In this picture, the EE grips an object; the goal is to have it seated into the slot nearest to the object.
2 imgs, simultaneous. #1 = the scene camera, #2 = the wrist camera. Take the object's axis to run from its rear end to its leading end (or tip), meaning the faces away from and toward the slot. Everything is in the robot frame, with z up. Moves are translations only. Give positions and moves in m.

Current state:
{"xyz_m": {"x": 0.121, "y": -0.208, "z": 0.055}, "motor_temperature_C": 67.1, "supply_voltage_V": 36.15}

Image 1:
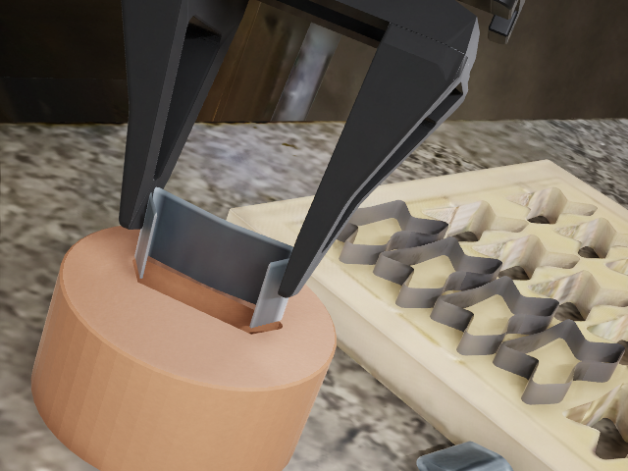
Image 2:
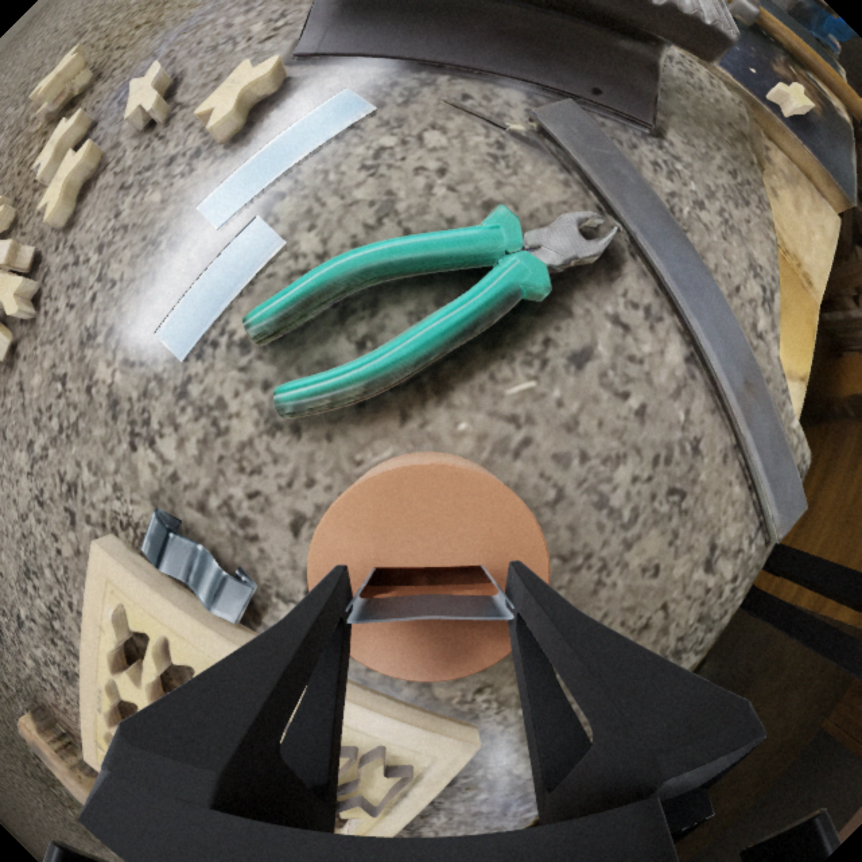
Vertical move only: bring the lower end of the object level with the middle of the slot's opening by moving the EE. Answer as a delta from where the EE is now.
{"x": 0.000, "y": 0.000, "z": -0.003}
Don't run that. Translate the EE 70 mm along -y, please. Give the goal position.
{"x": 0.121, "y": -0.278, "z": 0.055}
